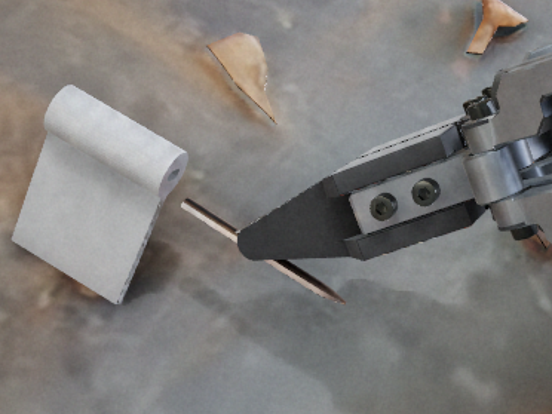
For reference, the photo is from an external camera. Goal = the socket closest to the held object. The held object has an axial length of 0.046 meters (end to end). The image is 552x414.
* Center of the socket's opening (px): [173, 175]
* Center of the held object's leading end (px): [184, 201]
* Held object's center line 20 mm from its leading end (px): [253, 245]
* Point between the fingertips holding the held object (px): [233, 241]
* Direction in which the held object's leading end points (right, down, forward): [-0.84, -0.53, 0.15]
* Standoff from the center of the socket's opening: 4.3 mm
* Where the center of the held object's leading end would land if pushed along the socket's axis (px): [169, 192]

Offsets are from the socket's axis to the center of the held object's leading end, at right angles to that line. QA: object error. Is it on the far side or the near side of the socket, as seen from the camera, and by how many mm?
Far side, 4.6 mm

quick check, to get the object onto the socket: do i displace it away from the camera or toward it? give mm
toward the camera, 4.6 mm

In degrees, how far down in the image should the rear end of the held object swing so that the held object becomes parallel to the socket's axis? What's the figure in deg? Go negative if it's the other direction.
-2

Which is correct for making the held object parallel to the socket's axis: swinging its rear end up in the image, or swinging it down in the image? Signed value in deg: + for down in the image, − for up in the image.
-2

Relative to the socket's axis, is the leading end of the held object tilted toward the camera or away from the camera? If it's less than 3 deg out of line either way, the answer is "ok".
ok

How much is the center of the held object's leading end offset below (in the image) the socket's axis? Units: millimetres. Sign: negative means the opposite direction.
4.0

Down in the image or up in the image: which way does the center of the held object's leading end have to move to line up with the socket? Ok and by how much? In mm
4.0 mm up
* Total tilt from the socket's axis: 2 deg
